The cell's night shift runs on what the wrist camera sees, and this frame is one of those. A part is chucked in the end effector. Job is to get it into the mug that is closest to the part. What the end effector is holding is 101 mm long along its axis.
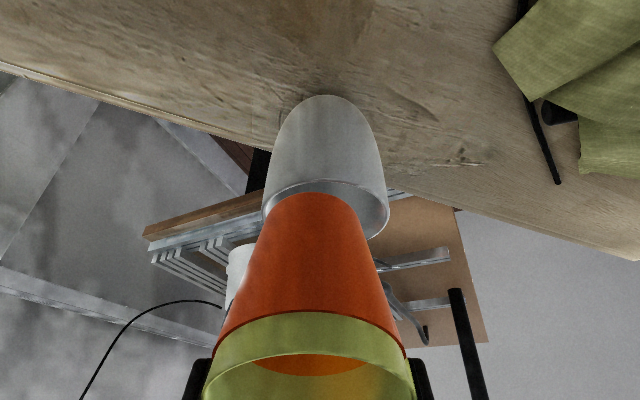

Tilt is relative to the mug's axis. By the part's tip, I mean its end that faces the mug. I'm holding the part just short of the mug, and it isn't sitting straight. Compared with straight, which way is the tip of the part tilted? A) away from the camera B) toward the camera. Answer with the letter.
A
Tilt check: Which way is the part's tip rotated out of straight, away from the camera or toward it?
The tip is rotated 20° away from the camera.
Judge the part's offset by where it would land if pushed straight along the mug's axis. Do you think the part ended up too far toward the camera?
Yes
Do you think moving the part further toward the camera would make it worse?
Yes
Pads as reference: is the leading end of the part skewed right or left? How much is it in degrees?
0°
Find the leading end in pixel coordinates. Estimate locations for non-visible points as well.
(312,229)
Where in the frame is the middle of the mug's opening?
(325,219)
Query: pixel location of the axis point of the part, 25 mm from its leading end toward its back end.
(311,258)
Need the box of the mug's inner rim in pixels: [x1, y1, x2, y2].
[265, 182, 385, 247]
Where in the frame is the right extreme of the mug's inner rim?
(384,220)
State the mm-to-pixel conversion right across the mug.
1.4
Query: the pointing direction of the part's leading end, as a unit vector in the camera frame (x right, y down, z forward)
[-0.01, -0.57, 0.82]
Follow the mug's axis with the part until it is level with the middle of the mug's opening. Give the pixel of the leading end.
(313,201)
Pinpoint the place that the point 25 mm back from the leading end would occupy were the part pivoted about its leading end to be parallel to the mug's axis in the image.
(311,266)
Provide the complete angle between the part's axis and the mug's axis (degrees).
20
